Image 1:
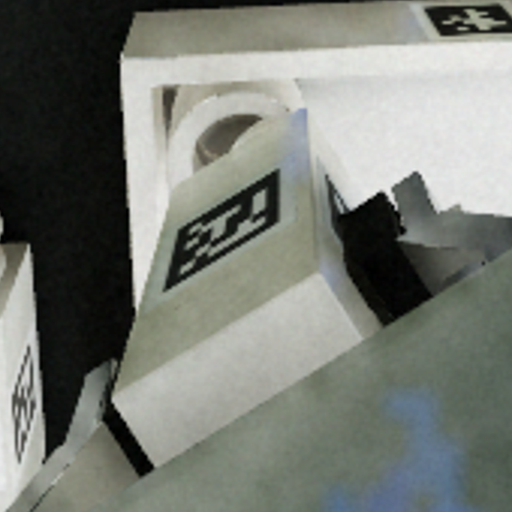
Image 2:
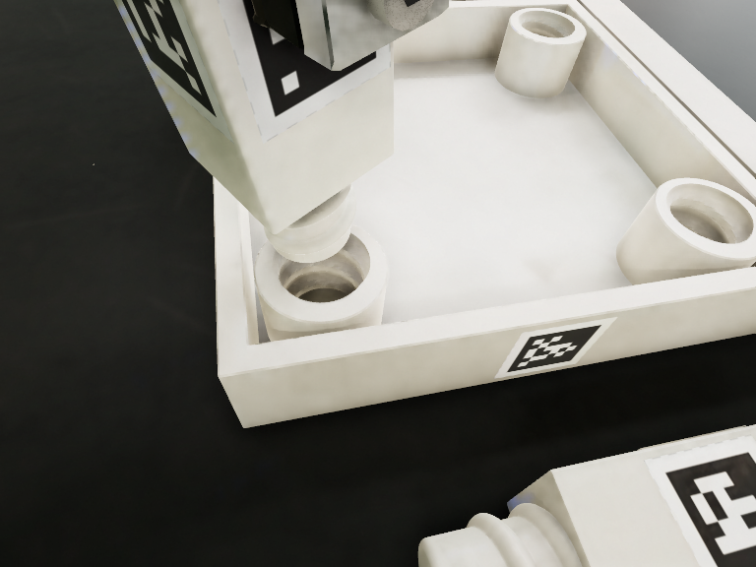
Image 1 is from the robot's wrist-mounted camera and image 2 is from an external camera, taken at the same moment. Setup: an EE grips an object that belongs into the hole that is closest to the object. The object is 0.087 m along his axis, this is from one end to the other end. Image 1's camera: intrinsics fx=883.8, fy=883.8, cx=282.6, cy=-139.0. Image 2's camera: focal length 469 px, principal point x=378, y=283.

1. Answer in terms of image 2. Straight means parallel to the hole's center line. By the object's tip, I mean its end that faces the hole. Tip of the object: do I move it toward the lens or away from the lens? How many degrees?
Toward the lens, 4°
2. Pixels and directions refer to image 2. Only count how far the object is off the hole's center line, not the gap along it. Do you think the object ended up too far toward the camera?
No
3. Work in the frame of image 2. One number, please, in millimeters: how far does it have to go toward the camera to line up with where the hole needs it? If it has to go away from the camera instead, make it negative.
+7.6 mm
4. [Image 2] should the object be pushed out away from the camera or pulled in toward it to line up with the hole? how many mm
pulled in toward the camera, 7.6 mm
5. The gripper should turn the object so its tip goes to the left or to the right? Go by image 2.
So the tip goes to the left.
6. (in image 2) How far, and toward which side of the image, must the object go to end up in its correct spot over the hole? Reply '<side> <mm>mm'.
right 2.3mm
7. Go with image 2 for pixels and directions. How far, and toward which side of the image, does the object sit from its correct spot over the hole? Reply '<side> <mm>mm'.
left 2.3mm
